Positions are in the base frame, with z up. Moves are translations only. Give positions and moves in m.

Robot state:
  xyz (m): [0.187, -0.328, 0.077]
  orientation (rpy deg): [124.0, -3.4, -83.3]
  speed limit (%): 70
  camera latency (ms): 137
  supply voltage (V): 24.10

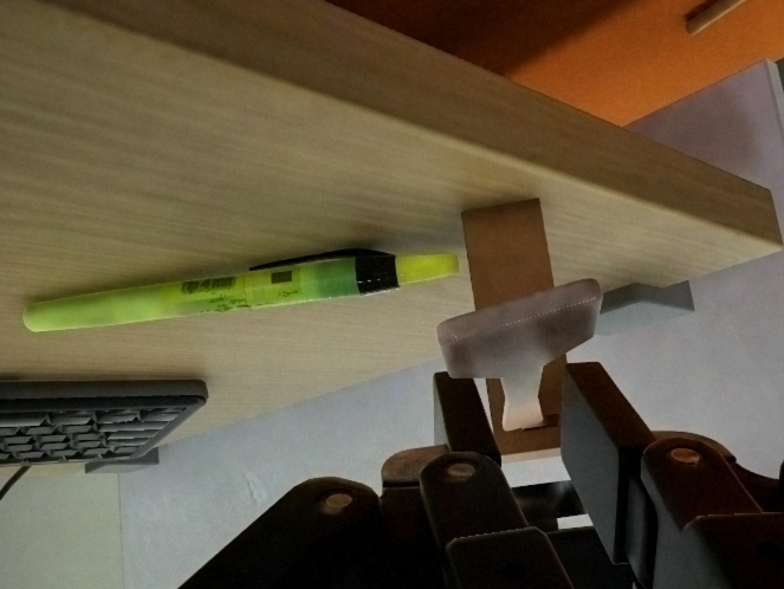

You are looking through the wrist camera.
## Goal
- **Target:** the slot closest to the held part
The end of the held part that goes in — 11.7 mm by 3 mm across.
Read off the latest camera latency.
137 ms
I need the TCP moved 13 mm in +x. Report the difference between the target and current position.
[0.013, 0.000, 0.000]
